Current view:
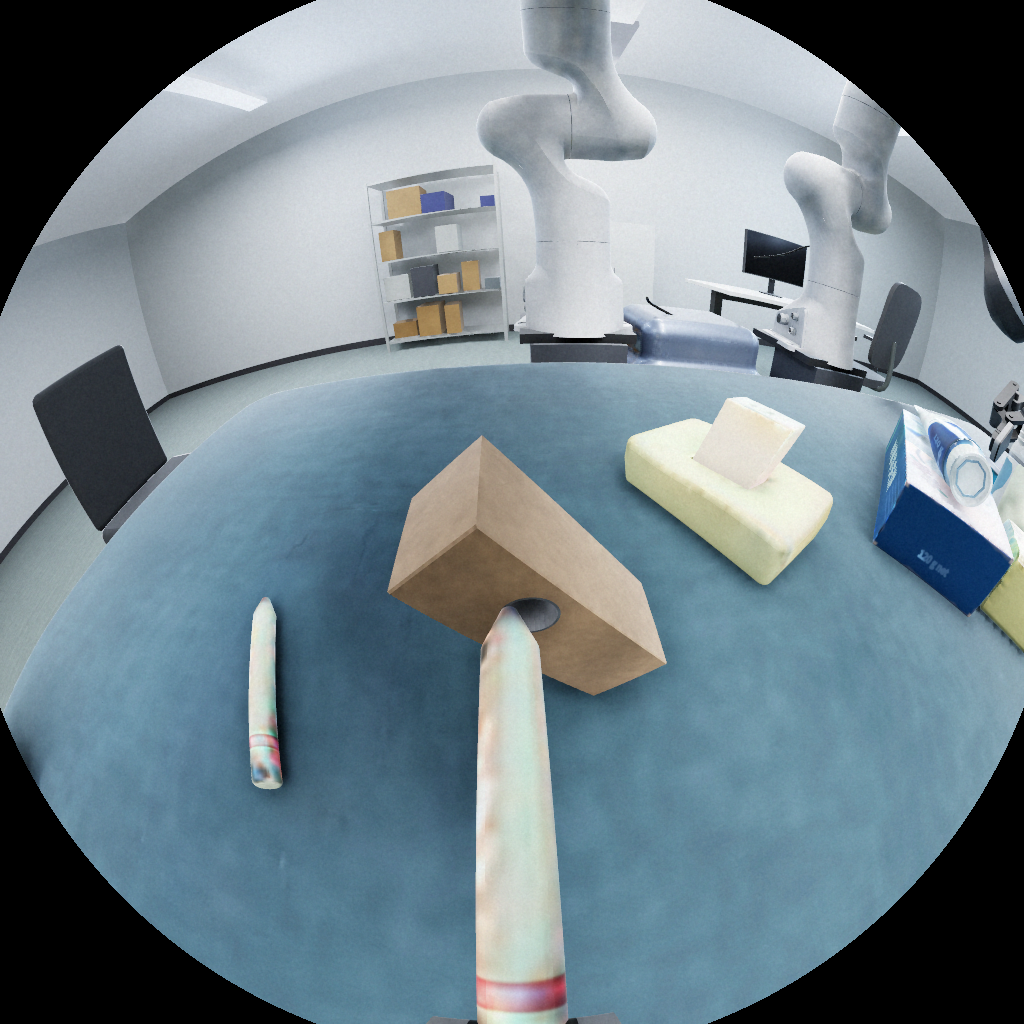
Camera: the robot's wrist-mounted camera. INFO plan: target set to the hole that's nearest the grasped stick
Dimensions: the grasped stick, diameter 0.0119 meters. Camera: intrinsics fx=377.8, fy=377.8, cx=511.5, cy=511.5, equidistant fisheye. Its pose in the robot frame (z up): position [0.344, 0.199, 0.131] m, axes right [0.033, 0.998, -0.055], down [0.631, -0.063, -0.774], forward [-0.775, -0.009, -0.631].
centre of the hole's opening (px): (529, 616)
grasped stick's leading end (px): (508, 610)
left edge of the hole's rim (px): (501, 617)
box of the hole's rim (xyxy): [501, 599, 557, 631]
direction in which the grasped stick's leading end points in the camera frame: [-0.03, -0.55, 0.84]
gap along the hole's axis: 2.2 mm
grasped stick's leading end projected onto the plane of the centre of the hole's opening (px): (508, 603)
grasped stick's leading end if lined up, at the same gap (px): (530, 623)

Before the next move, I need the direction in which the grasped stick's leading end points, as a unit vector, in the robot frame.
[-0.99, 0.00, -0.10]

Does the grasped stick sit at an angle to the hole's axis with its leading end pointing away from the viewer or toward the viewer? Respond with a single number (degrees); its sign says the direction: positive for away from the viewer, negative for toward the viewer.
6

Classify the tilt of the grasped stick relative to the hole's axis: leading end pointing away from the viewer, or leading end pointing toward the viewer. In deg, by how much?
away, 6°

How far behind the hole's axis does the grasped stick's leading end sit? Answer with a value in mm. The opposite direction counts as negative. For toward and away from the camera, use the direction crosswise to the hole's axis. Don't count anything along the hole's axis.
-5.8

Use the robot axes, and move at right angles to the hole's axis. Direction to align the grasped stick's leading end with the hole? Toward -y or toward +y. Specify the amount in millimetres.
+y, 4.7 mm

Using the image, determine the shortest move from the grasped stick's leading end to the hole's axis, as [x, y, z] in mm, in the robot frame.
[0.0, 4.7, -5.9]

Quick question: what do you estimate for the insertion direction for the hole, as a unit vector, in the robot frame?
[-1.00, 0.00, 0.00]

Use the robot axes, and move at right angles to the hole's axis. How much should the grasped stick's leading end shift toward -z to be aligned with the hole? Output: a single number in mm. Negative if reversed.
5.9
